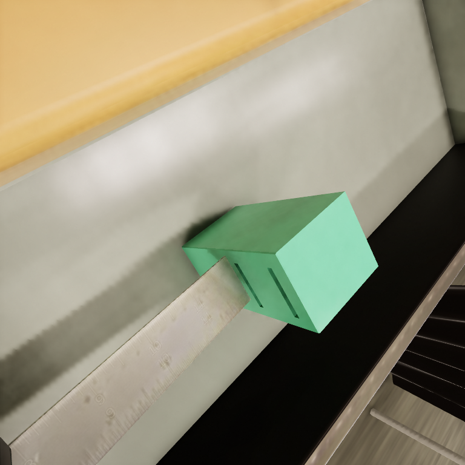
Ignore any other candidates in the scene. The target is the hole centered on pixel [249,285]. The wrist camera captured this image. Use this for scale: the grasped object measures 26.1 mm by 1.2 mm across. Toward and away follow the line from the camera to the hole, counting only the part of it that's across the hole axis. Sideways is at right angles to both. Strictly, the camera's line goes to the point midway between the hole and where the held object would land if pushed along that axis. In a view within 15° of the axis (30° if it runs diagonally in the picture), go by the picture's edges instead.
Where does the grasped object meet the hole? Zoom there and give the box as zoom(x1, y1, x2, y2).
zoom(30, 190, 300, 460)
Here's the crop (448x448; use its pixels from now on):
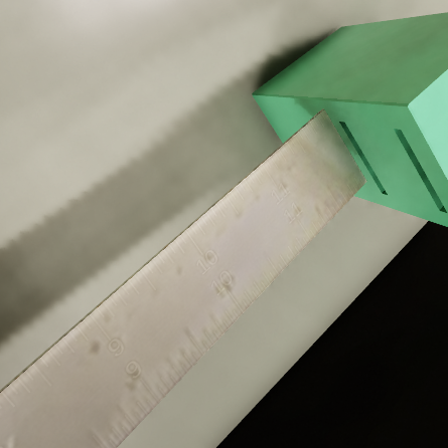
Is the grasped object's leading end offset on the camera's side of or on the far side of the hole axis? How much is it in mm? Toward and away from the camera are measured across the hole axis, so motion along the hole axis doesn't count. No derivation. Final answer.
6.8 mm to the camera's side
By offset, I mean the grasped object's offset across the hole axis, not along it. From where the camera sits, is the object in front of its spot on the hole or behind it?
in front
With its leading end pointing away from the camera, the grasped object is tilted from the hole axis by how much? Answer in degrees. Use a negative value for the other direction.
9.6
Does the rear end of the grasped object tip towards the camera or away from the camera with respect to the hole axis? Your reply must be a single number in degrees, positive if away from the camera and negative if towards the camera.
-9.6
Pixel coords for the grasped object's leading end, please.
(345, 145)
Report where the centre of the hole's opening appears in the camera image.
(363, 158)
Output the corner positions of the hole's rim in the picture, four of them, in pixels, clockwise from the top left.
(338, 121), (344, 122), (388, 195), (381, 193)
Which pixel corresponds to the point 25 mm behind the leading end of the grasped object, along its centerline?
(287, 201)
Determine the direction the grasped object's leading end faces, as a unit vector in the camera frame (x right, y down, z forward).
[0.63, -0.52, 0.58]
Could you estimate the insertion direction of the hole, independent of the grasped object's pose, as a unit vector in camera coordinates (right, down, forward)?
[0.71, -0.56, 0.43]
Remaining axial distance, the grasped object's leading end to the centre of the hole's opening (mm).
4.4 mm
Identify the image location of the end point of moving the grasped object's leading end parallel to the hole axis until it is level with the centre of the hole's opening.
(355, 136)
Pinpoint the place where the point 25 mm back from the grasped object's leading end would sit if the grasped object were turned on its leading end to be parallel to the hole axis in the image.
(280, 201)
